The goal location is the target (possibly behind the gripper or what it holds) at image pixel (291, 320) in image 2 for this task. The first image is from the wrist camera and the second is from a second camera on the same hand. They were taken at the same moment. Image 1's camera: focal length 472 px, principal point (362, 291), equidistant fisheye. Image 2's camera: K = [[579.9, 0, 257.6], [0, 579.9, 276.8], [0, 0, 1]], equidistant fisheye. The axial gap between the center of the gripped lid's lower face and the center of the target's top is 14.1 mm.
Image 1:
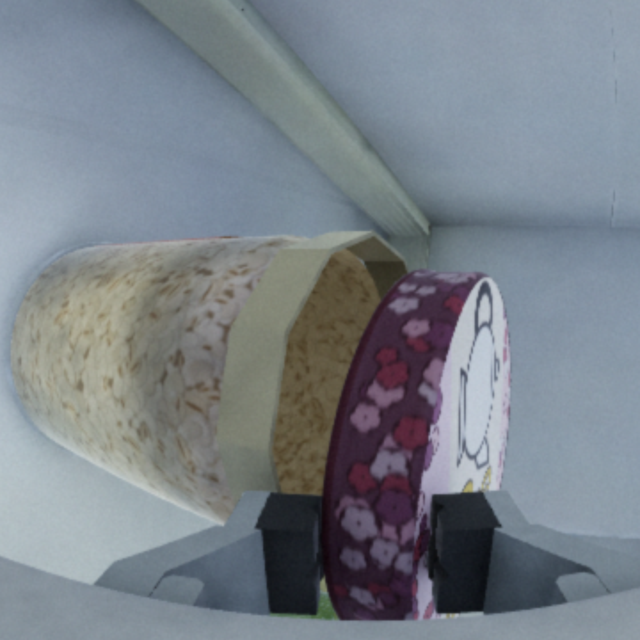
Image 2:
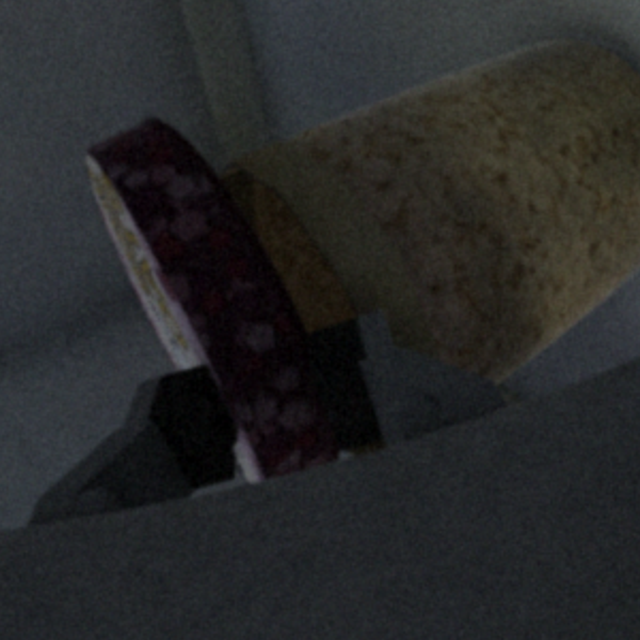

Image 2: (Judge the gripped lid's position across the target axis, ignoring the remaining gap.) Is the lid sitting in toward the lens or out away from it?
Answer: in

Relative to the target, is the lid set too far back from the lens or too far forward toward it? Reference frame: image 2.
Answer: Too far forward toward the lens, 6 mm.

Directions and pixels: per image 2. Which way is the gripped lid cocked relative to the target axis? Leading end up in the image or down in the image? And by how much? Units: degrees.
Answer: Up, 1°

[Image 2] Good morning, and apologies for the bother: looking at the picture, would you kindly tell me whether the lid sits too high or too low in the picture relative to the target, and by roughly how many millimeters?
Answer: Too high, by 13 mm

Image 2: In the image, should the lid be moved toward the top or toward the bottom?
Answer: Bottom
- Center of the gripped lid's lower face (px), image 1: (415, 455)
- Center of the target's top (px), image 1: (370, 400)
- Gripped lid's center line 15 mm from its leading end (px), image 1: (467, 462)
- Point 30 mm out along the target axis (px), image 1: (474, 413)
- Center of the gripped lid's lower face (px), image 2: (229, 299)
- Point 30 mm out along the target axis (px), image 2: (196, 370)
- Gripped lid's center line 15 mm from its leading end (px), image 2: (179, 325)
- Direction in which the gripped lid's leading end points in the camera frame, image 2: [0.86, -0.45, 0.26]
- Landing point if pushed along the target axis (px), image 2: (275, 276)
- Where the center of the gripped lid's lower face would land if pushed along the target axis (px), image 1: (369, 447)

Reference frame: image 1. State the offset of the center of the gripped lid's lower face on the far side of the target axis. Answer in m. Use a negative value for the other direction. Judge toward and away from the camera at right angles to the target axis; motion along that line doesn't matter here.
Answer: 0.005
